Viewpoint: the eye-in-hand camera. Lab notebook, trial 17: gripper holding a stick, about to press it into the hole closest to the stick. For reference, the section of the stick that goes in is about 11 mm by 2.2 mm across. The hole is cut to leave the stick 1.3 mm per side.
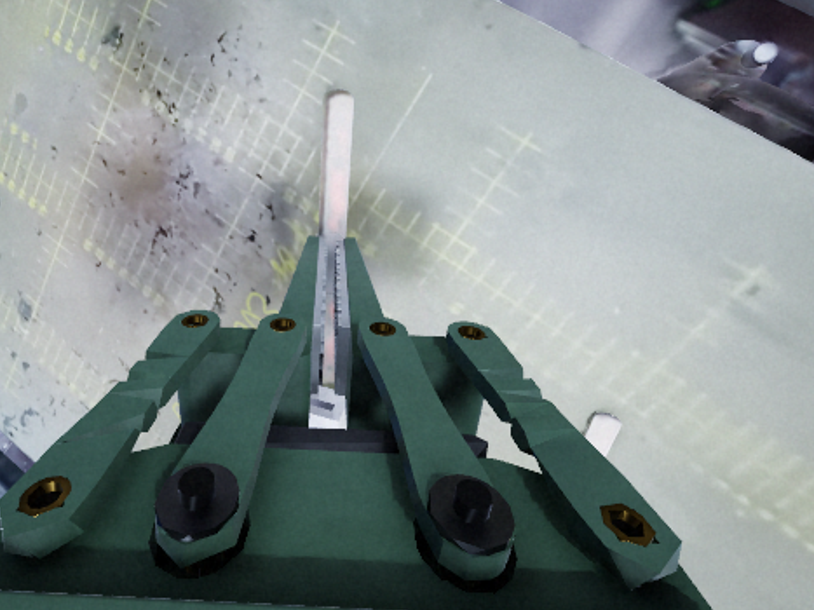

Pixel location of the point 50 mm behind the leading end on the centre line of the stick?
(329, 284)
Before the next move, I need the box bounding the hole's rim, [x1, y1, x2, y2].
[305, 397, 335, 411]
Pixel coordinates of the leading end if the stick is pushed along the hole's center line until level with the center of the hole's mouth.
(323, 410)
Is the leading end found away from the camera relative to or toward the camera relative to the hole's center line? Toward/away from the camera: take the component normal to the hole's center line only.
Toward
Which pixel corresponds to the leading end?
(324, 382)
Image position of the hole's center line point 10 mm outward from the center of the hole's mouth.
(320, 387)
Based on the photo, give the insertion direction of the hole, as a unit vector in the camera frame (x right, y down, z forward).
[-0.02, 0.92, 0.40]
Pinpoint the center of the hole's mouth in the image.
(320, 404)
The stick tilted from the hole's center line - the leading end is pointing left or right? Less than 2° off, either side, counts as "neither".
neither
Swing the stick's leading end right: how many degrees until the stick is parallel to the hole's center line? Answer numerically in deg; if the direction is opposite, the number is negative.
1
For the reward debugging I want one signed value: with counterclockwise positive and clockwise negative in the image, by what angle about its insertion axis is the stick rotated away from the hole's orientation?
17°
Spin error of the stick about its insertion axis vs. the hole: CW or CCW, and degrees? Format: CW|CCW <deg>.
CCW 17
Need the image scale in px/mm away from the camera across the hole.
1.5
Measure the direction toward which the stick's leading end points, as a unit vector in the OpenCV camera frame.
[-0.03, 0.92, 0.38]
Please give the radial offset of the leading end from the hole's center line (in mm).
5 mm
